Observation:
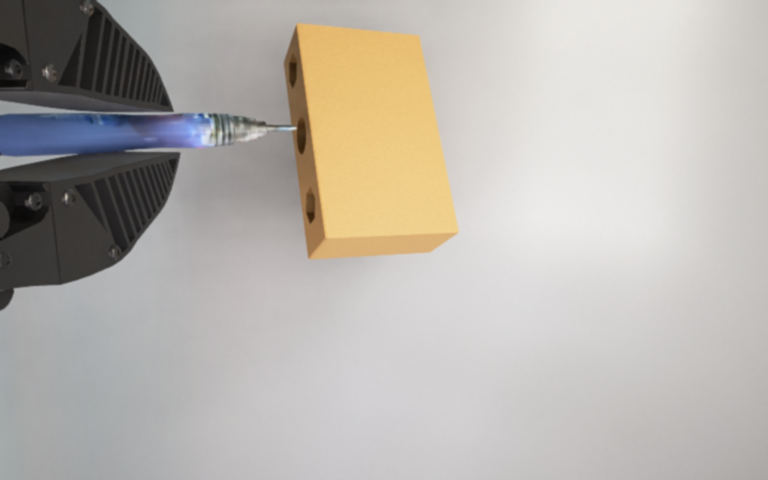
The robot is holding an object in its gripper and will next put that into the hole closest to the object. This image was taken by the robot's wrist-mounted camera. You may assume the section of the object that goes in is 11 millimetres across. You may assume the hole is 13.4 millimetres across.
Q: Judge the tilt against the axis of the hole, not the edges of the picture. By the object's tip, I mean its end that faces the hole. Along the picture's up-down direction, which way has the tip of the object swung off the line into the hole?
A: Upward

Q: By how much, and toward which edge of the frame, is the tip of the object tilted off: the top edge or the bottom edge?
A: 3° toward the top edge

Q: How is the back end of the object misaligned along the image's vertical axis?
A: Tilted down

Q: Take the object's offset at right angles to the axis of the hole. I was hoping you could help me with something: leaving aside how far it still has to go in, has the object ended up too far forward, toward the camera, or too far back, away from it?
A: forward

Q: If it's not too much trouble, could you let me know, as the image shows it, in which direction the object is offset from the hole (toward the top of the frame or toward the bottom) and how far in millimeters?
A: Toward the top of the frame, 3 mm

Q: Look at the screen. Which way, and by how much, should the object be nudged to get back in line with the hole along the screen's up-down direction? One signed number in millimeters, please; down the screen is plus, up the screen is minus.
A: +3 mm

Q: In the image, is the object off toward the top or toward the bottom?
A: Top

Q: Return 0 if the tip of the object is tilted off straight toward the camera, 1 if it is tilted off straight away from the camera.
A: 1
